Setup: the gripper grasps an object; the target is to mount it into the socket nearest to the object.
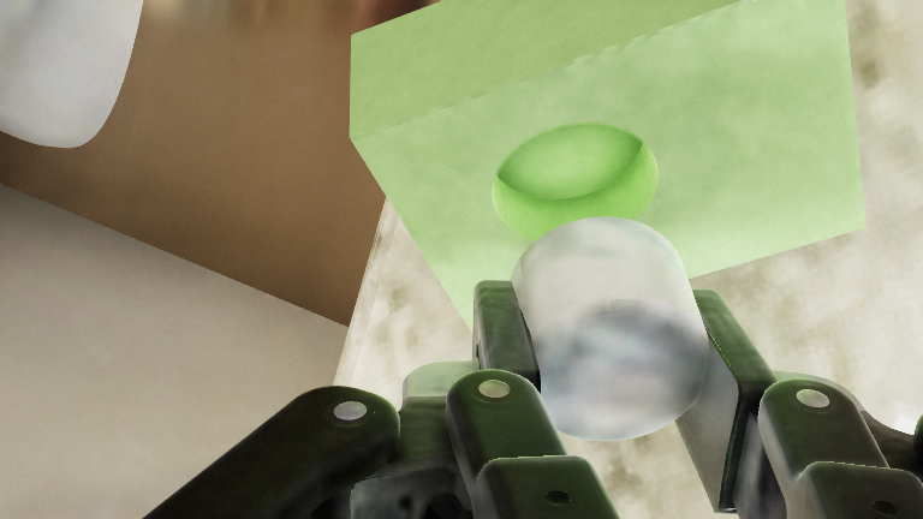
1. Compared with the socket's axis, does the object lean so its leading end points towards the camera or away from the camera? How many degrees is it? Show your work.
If it were straight, the object would be seen about 51° from end-on
It's seen about 39° from end-on
Its back end leans 51 - 39 = 12° towards the camera, so its leading end points away from the camera
Final answer: 12 degrees away
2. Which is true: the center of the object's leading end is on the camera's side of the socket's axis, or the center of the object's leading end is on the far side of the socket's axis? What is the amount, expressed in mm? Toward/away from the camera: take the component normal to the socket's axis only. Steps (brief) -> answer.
Leading end at (596, 290), socket at (574, 187)
Gap along the axis ≈ 28.1 mm
Pushed straight in, it lands at (572, 180)
Its miss has a component of 7.7 px towards the camera
Scale that way ≈ 3.69 px/mm
Offset = 7.7 / 3.69 = 2.1 mm
Final answer: 2.1 mm to the camera's side
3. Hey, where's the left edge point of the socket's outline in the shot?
(493, 205)
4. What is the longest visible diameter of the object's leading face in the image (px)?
177
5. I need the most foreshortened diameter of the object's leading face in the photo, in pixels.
137
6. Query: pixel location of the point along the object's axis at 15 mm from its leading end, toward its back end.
(608, 347)
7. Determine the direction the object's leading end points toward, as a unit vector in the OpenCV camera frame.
[-0.02, -0.59, 0.81]
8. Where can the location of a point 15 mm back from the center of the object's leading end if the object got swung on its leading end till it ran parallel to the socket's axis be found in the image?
(611, 359)
